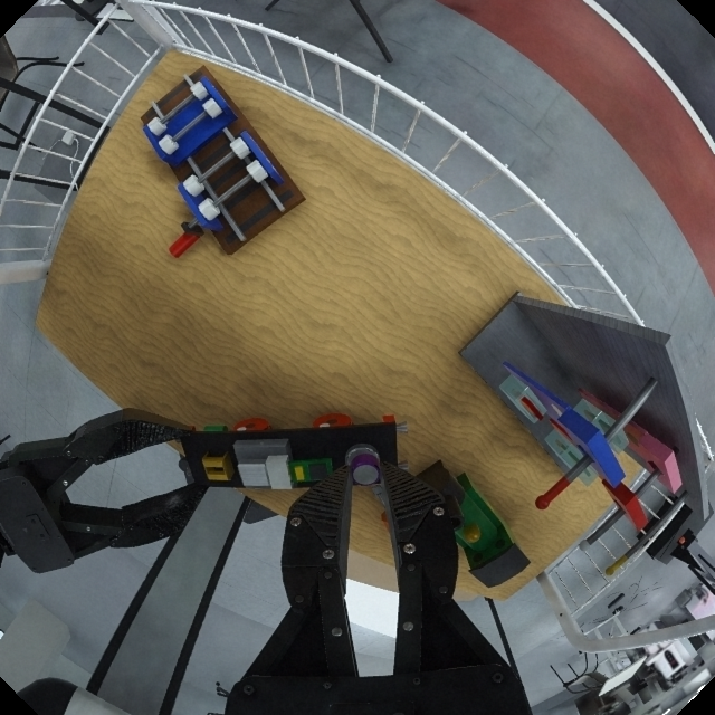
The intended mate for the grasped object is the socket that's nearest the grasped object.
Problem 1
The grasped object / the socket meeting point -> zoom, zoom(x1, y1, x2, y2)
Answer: zoom(280, 390, 400, 510)
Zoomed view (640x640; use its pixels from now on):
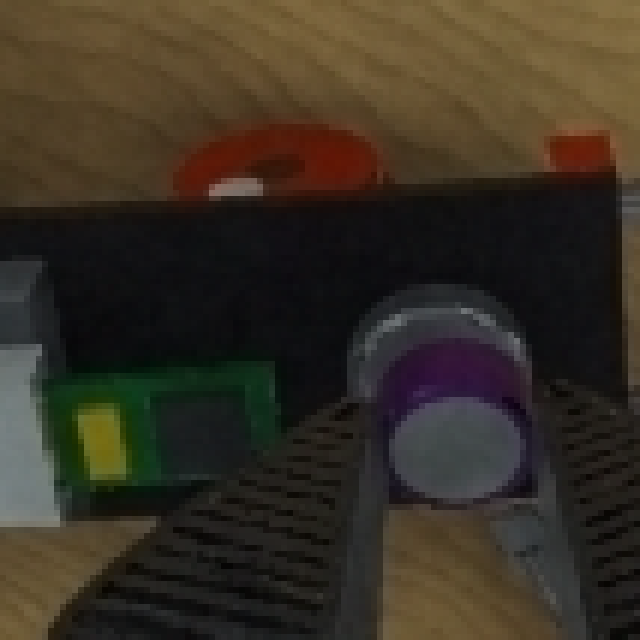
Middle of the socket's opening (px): [439, 384]
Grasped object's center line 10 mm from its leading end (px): [456, 450]
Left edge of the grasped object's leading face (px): [375, 402]
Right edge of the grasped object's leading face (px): [532, 395]
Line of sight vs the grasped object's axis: 35.5°
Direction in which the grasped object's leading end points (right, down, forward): [-0.01, -0.29, 0.96]
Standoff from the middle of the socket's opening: 16 mm
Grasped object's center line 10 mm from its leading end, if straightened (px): [457, 448]
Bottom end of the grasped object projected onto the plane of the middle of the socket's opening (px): [450, 329]
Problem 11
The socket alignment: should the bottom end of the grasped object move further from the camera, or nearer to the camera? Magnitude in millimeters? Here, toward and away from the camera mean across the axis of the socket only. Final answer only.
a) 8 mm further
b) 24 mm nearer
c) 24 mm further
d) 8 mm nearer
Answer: a
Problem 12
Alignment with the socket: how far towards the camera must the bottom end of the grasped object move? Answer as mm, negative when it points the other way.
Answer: -8
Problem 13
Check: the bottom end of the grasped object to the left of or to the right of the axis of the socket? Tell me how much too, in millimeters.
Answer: Right, 2 mm
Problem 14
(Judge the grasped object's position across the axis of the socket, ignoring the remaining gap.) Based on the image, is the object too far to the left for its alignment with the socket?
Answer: No
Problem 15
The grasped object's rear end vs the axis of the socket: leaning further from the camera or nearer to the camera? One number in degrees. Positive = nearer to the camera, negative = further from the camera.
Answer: -1.4
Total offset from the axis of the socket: 8 mm
